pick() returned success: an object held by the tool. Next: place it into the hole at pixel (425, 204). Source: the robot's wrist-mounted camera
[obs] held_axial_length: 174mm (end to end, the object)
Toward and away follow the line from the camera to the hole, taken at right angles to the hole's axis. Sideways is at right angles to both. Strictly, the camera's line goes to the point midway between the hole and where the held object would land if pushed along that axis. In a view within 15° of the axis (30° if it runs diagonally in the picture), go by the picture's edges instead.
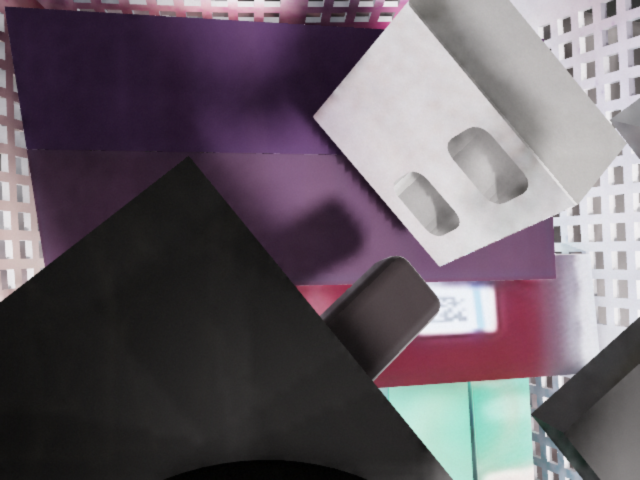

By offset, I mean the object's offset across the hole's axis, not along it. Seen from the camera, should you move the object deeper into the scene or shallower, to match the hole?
Shallower
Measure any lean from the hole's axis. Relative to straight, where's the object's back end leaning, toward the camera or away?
It's leaning away from the camera.
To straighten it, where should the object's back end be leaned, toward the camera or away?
It should be leaned toward the camera.
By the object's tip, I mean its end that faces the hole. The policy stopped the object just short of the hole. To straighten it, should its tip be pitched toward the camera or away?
Its tip should be pitched away from the camera.
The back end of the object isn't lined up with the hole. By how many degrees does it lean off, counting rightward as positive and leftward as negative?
-2°
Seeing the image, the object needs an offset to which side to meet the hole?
The left
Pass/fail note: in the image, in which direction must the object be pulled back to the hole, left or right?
Left
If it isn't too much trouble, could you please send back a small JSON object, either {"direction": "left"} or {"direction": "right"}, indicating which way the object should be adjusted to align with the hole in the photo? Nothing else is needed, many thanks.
{"direction": "left"}
